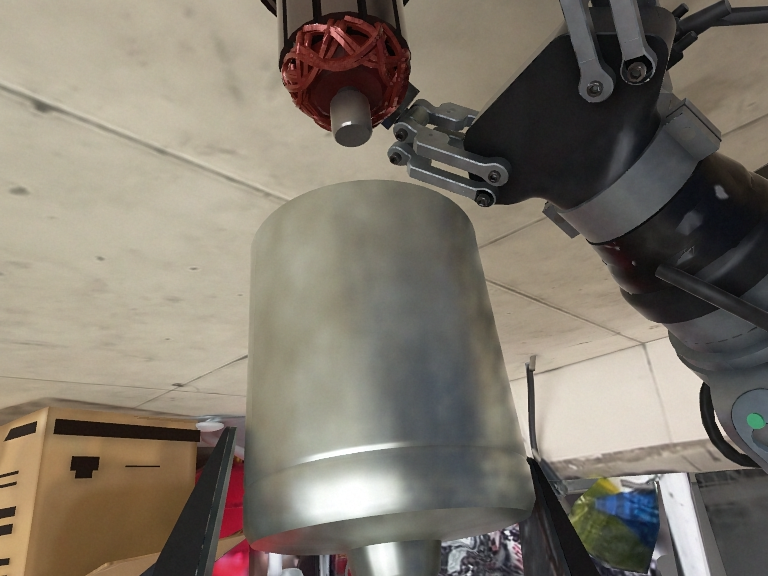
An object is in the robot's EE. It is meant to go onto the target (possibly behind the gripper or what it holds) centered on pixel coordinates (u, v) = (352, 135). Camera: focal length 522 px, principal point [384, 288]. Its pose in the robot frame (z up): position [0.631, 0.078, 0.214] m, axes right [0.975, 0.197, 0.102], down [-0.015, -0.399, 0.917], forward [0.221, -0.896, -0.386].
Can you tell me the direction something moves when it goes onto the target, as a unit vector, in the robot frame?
[0.00, 0.00, -1.00]
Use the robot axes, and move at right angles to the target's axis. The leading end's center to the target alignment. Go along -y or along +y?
+y
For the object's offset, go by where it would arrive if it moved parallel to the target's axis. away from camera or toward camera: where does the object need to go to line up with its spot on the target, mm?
toward camera, 5.1 mm
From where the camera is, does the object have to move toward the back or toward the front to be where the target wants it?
front
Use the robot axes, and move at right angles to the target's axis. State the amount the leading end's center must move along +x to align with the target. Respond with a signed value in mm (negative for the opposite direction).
-1.1
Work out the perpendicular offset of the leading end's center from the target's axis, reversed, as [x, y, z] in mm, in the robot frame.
[-1.1, 5.0, 0.0]
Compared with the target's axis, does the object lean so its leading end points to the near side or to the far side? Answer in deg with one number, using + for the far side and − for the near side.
8
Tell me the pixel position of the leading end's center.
[364, 256]
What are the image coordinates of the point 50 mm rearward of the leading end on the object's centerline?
[383, 445]
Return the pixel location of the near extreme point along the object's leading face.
[356, 179]
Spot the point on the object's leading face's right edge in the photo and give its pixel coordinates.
[474, 245]
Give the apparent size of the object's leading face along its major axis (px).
226 px
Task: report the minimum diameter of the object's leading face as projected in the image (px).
131 px
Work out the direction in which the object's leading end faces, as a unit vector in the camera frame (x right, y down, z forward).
[-0.10, -0.85, 0.52]
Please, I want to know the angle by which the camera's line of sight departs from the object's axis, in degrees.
55°
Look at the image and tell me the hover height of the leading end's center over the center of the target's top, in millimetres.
35.7 mm
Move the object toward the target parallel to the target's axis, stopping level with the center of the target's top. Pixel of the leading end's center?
[353, 147]
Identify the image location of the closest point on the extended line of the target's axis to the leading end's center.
[363, 247]
